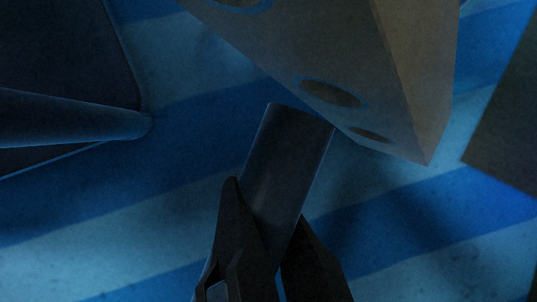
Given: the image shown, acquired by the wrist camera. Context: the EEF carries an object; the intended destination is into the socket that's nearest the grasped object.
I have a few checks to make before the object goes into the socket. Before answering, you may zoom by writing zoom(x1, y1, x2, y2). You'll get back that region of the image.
zoom(180, 0, 460, 280)
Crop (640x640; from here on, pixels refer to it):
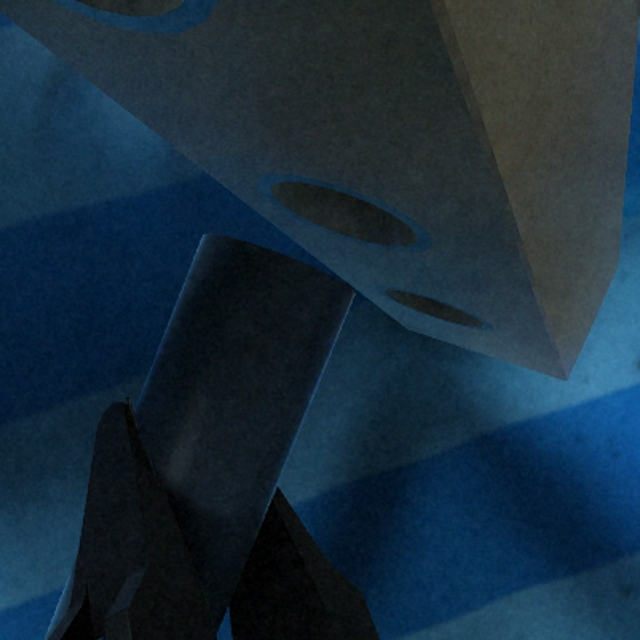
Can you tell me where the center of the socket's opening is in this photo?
(341, 216)
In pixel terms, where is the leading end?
(277, 265)
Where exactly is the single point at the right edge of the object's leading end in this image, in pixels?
(354, 295)
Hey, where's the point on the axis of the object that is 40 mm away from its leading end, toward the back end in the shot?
(189, 485)
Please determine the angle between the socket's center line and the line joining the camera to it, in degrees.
76°
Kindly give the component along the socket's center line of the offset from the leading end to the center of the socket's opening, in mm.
15.4 mm
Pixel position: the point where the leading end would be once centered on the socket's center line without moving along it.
(310, 290)
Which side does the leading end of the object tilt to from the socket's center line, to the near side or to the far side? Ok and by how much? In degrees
0°
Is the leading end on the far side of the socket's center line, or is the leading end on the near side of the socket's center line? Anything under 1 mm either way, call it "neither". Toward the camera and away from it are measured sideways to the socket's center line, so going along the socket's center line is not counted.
Near side
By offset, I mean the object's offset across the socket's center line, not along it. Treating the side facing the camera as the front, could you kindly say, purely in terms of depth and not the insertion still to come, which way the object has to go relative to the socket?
Toward the back
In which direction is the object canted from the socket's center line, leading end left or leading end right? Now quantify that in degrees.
Left, 1°
